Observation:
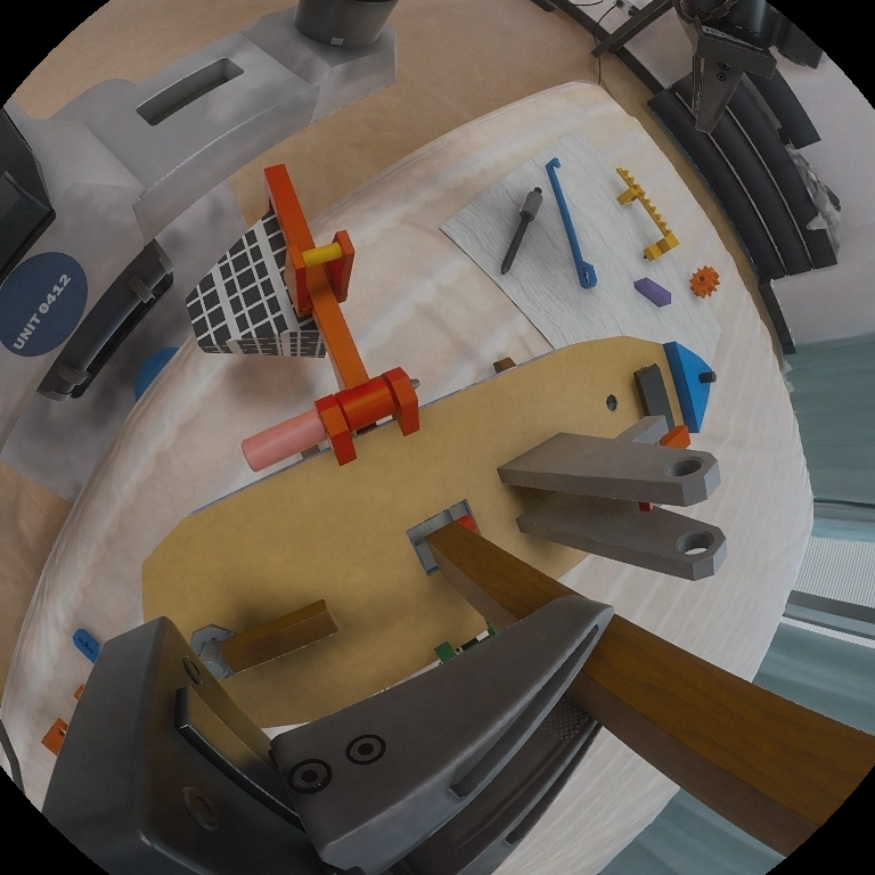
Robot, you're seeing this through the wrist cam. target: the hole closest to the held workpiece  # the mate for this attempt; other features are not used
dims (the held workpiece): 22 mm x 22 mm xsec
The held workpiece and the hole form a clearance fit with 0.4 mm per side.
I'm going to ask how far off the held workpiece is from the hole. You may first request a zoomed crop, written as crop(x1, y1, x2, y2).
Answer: crop(350, 430, 580, 660)
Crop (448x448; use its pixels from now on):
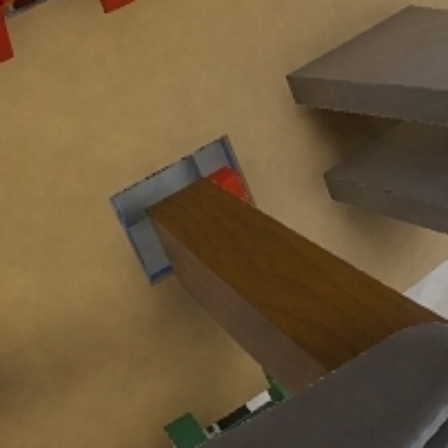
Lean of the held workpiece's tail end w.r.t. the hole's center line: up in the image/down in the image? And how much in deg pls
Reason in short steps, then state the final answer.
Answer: Leading end at [201, 223]
50 mm back along its center line: [310, 305]
If it were straight, that would be at [318, 291]
The difference has a component of 11.7 px down in the image
At about 5.25 px/mm, that's 11.7 / 5.25 = 2.2 mm
Its tail end leans asin(2.2 / 50) = 3° that way, so its leading end points up in the image
Answer: 3 degrees down
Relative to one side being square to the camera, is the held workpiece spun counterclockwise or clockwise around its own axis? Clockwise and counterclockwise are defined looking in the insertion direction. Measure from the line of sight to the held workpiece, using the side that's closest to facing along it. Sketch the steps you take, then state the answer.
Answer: Across its leading end, its midline runs from [161, 245] to [240, 200]
Square to the camera, that would run from [172, 259] to [230, 186]
So it's rolled about 25° clockwise
Answer: clockwise
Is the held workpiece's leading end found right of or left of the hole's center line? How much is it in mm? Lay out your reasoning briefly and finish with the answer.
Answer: Leading end at [201, 223], hole at [189, 210]
Gap along the axis ≈ 2.7 mm
Pushed straight in, it lands at [196, 220]
Its miss has a component of 7.9 px right
Scale that way ≈ 3.94 px/mm
Offset = 7.9 / 3.94 = 2.0 mm
Answer: 2.0 mm right
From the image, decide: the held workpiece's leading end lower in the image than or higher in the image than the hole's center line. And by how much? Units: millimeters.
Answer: 2.5 mm lower
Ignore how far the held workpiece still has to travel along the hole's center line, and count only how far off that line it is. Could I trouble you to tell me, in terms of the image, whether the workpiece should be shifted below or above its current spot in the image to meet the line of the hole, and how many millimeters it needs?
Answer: Above, 2.5 mm
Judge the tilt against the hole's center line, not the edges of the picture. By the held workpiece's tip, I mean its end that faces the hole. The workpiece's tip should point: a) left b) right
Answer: a
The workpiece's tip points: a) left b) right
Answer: b
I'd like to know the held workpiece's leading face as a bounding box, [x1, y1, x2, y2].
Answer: [142, 162, 256, 282]
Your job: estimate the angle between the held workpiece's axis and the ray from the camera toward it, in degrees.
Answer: 29
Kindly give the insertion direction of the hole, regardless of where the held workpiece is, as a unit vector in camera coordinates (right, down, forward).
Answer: [-0.37, 0.01, 0.93]
